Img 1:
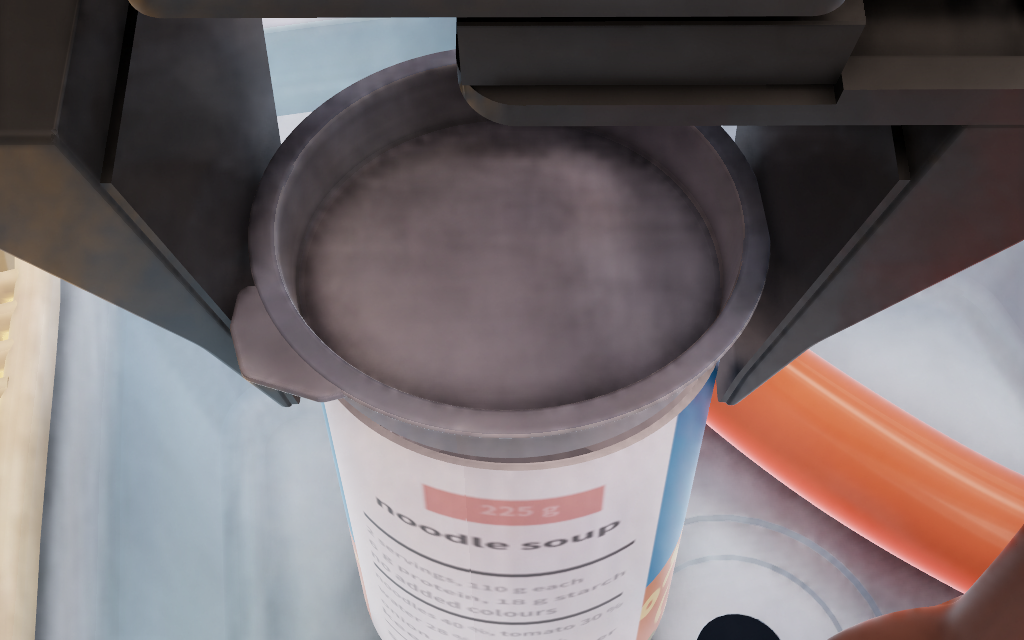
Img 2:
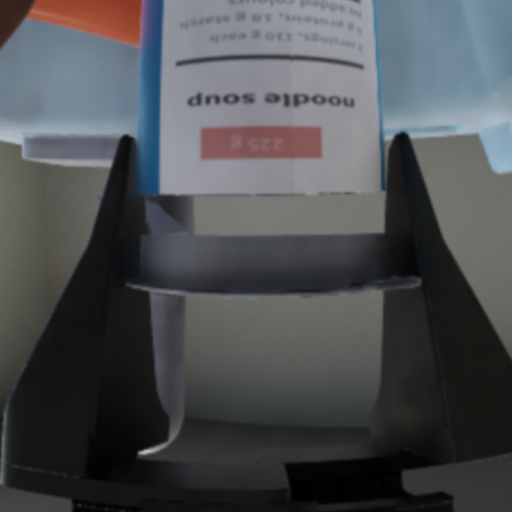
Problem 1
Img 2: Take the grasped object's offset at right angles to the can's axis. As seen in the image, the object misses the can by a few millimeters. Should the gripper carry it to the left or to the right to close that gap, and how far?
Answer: To the left, 1 mm
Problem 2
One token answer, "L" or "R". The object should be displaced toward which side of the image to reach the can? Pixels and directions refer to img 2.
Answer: L
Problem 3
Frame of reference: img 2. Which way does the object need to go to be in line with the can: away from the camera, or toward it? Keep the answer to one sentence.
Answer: It needs to go away from the camera.
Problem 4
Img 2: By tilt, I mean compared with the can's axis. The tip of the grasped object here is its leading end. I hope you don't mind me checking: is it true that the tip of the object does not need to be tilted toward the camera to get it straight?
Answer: No
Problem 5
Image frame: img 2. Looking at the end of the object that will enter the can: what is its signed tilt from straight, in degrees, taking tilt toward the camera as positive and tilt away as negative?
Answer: -5°
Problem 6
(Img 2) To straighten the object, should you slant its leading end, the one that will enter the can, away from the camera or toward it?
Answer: toward
